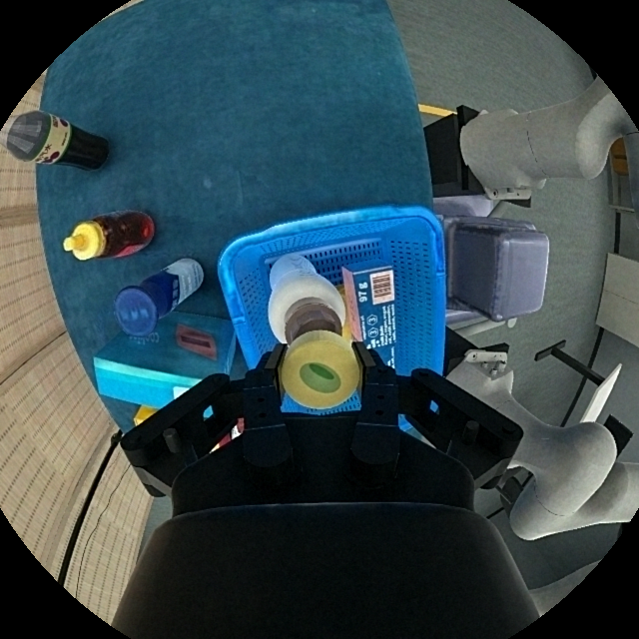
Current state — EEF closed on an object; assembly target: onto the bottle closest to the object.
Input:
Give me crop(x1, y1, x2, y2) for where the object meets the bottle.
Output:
crop(260, 280, 380, 400)
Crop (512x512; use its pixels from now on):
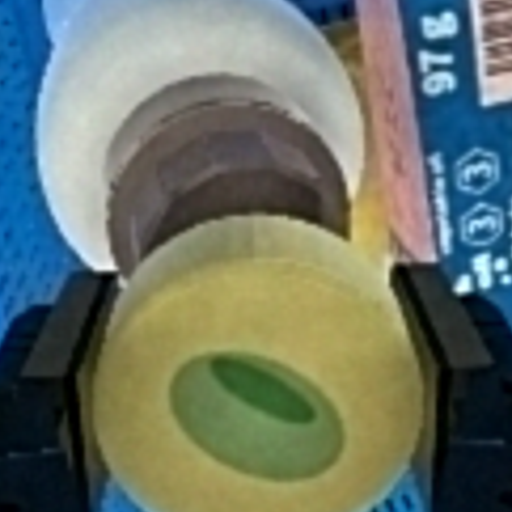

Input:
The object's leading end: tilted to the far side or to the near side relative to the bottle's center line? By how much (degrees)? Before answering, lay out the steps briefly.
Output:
Leading end at (256, 353)
10 mm back along its center line: (257, 387)
If it were straight, that would be at (270, 393)
The difference has a component of 8.8 px to the near side
At about 6.53 px/mm, that's 8.8 / 6.53 = 1.3 mm
Its back end leans asin(1.3 / 10) = 7° that way, so its leading end points to the far side
Final answer: far side, 7 degrees

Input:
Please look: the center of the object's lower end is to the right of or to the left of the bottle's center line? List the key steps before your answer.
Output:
Leading end at (256, 353), bottle at (246, 261)
Gap along the axis ≈ 27.3 mm
Pushed straight on, it lands at (225, 265)
Its miss has a component of 21.0 px left
Scale that way ≈ 6.39 px/mm
Offset = 21.0 / 6.39 = 3.3 mm
Final answer: left

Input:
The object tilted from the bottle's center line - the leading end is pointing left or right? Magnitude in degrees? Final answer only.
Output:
right, 8 degrees
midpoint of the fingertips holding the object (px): (256, 344)
